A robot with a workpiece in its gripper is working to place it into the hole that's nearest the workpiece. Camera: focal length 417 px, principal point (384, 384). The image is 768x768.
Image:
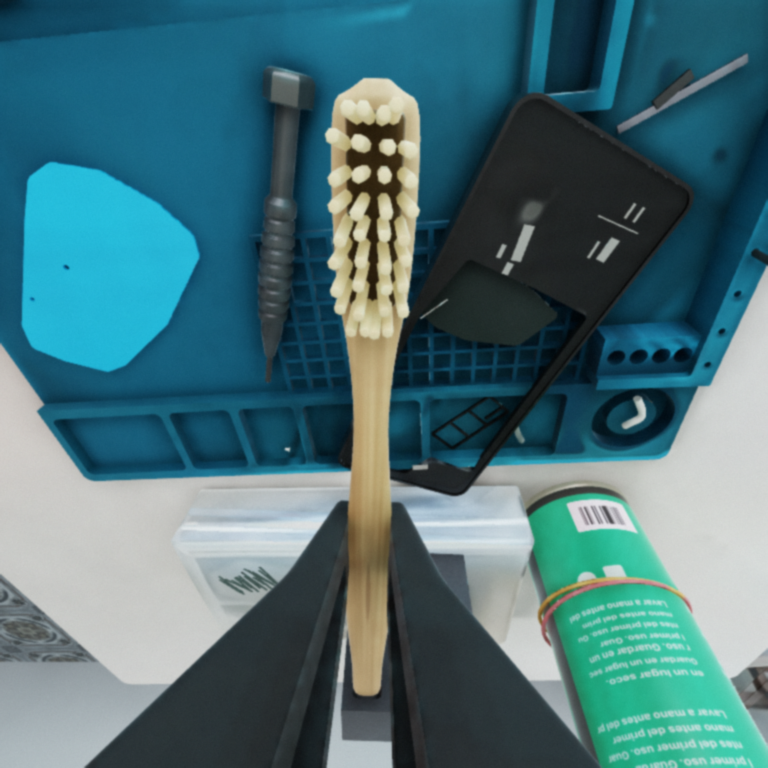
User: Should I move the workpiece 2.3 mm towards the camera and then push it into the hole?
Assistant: No. That move goes the wrong way. Shift the workpiece 2.3 mm away from the camera. Then slide it straight in.
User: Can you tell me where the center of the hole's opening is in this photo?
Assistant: (367, 690)
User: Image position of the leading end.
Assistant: (366, 691)
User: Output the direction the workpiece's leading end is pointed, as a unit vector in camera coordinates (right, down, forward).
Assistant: [-0.03, 0.82, 0.58]
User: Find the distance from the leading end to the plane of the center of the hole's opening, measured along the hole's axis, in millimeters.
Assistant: 5.9
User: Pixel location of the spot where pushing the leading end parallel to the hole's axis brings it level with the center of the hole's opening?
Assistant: (366, 697)
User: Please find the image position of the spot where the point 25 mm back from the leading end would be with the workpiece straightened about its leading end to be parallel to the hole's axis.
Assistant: (368, 664)
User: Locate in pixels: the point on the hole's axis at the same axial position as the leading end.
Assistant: (367, 684)
